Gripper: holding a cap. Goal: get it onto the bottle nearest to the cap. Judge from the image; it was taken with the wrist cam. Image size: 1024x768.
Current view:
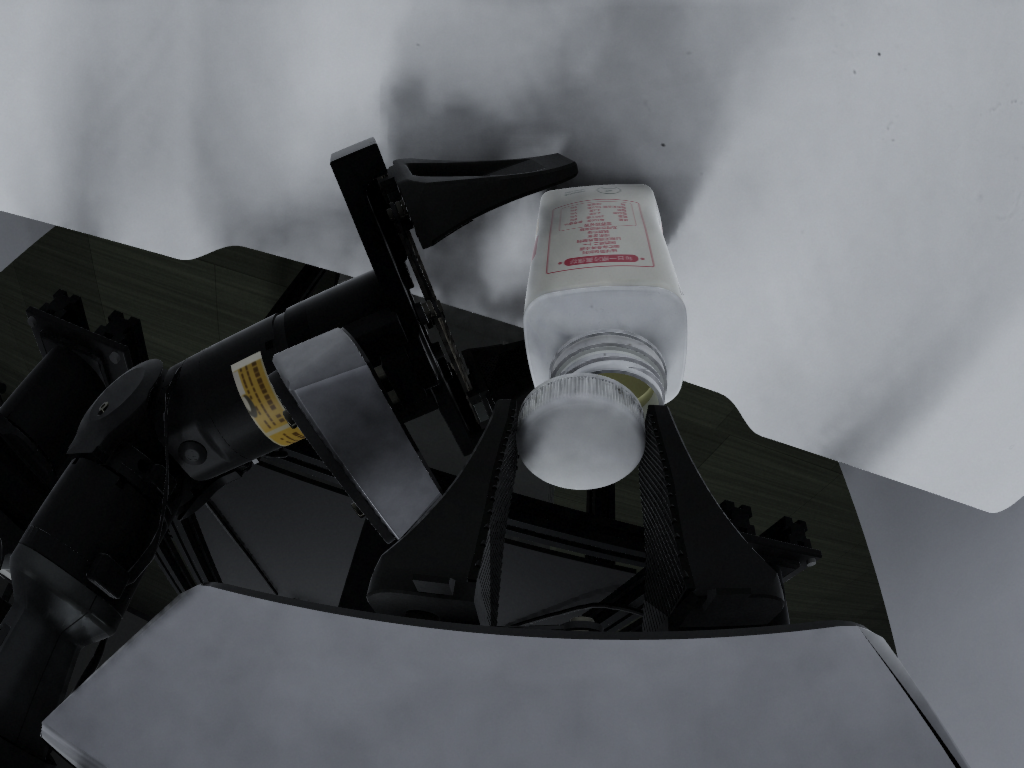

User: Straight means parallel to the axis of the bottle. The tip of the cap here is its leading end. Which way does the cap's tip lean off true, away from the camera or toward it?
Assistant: Away
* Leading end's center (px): (581,423)
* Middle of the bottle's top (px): (609,411)
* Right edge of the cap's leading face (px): (644,422)
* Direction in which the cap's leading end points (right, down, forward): [0.11, -0.60, 0.79]
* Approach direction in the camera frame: [0.11, -0.68, 0.72]
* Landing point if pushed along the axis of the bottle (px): (581,411)
